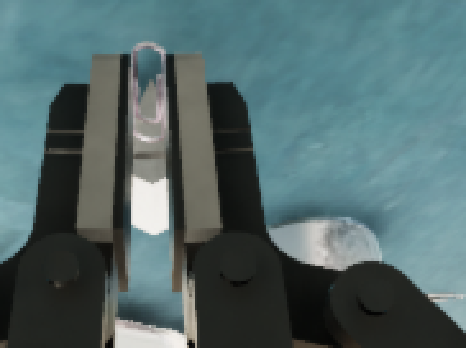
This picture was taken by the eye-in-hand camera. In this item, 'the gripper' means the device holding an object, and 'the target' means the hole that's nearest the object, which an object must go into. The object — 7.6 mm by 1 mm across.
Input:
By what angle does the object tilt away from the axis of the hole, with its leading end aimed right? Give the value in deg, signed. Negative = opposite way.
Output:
-0.8

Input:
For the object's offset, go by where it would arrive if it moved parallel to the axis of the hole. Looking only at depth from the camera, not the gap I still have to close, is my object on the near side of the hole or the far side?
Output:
It's on the near side.

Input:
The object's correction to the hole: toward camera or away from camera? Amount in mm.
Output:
Away from camera, 6.7 mm.

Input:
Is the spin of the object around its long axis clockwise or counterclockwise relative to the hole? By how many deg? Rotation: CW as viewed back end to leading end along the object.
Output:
clockwise, 12.7 degrees

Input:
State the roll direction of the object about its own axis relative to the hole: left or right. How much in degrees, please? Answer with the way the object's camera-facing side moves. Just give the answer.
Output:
left, 12.7 degrees

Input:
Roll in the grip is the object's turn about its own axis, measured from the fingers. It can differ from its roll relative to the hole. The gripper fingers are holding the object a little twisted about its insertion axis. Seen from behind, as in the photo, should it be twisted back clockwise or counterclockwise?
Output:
Counterclockwise

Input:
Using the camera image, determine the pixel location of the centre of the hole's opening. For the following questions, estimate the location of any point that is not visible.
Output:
[152, 155]

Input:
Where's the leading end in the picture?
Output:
[148, 140]

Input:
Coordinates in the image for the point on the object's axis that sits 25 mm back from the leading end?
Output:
[147, 58]

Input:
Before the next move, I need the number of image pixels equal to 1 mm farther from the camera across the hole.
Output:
3.5

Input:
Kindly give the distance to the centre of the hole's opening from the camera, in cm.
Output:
15.5 cm

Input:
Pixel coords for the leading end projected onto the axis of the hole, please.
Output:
[150, 115]

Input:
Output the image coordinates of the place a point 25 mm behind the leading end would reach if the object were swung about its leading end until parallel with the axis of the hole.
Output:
[145, 57]

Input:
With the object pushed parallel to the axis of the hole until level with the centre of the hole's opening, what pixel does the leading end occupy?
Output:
[150, 179]
